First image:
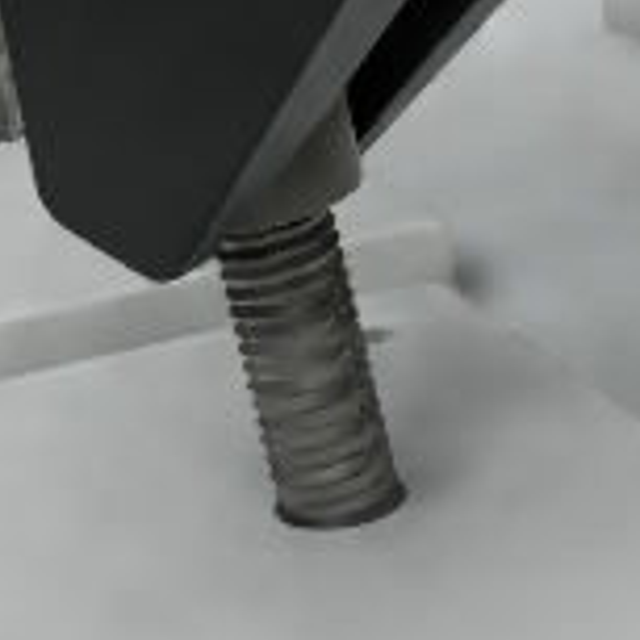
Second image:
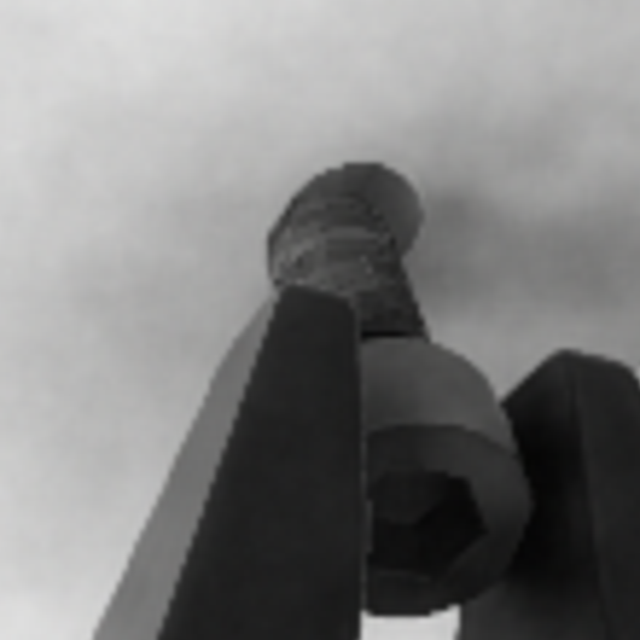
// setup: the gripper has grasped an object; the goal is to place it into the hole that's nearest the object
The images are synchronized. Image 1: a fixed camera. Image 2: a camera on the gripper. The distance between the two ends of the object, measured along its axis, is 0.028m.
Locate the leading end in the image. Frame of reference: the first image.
[337, 490]

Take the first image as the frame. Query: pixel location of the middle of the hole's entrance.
[340, 498]

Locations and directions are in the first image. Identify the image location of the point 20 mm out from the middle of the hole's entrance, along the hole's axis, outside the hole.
[302, 214]

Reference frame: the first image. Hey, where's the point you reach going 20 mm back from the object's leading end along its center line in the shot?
[267, 205]

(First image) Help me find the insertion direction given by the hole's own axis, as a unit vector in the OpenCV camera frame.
[0.12, 0.96, 0.25]

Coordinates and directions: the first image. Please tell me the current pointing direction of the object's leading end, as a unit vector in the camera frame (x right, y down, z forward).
[0.22, 0.95, 0.25]

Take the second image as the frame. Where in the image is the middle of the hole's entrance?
[353, 223]

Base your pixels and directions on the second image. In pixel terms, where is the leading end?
[327, 245]

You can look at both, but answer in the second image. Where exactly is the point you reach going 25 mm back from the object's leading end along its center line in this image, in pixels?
[402, 486]

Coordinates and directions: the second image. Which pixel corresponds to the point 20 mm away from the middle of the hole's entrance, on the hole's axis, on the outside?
[420, 430]

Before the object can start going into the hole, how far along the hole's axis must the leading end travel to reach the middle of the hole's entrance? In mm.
1.5 mm

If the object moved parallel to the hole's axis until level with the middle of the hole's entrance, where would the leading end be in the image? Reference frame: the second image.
[323, 231]

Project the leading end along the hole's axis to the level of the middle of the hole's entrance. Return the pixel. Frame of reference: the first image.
[340, 511]

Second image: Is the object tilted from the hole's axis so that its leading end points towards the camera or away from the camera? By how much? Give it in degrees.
away, 5.8°

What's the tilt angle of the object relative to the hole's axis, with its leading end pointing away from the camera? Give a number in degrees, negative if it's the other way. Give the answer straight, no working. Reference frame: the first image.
-0.6

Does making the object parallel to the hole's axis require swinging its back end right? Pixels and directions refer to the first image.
yes
